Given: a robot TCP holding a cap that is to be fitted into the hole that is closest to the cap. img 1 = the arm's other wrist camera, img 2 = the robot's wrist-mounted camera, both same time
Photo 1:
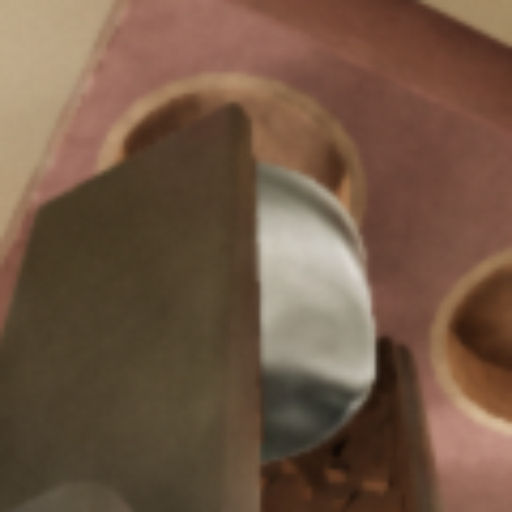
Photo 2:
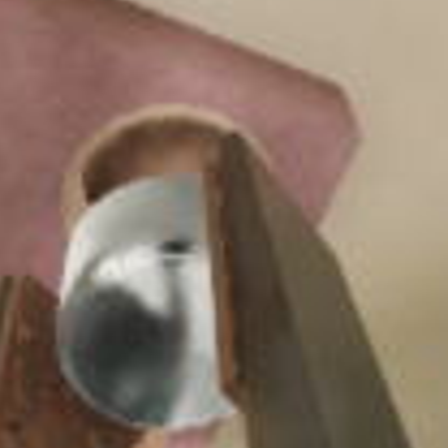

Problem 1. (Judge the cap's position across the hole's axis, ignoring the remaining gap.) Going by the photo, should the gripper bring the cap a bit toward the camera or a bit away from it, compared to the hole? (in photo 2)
A bit toward the camera, 2.2 mm.

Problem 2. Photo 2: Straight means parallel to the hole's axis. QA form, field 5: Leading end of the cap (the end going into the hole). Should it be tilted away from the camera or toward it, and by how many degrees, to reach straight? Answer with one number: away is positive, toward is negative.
4°

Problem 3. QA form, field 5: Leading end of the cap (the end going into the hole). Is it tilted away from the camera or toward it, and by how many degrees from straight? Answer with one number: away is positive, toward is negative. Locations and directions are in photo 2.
-4°

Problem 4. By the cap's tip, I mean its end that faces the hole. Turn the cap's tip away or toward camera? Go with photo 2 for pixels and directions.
away
